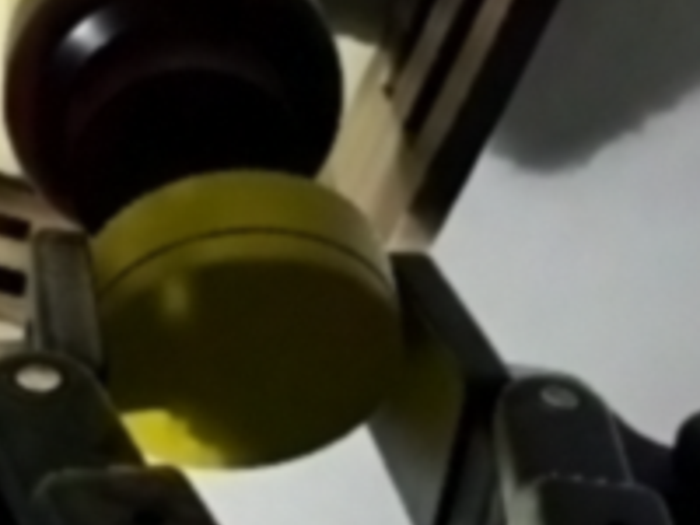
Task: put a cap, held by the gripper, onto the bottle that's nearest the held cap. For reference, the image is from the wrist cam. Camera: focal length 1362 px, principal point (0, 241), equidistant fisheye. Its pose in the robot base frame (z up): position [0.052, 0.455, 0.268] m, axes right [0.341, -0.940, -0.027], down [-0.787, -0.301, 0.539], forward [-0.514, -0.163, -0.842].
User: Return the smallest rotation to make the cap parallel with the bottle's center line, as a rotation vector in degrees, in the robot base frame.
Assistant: [-4, 10, 0]

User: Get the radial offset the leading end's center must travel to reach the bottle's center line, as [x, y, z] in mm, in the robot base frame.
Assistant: [4.8, 6.8, 0.0]

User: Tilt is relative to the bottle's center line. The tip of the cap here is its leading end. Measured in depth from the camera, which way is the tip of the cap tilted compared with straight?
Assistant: Toward the camera

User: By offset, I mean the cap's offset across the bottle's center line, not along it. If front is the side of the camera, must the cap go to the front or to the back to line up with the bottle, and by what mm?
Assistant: To the front, 7.8 mm.

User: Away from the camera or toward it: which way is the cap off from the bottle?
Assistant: away
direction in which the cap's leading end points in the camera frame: [0.03, -0.69, 0.73]
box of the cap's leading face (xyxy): [76, 169, 388, 391]
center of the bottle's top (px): (188, 176)
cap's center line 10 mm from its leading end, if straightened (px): (242, 336)

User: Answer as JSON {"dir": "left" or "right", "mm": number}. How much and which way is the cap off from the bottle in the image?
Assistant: {"dir": "right", "mm": 2.9}
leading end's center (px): (233, 289)
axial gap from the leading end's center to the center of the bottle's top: 16.5 mm

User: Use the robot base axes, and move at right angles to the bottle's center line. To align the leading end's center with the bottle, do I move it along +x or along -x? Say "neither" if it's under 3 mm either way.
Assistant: +x

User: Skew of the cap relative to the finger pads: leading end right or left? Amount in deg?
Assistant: right, 0.4°

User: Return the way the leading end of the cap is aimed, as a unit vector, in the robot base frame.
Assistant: [0.17, 0.06, -0.98]
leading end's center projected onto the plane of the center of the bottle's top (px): (218, 220)

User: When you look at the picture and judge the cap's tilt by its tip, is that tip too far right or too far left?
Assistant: The tip is too far right.

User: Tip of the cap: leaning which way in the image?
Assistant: Right
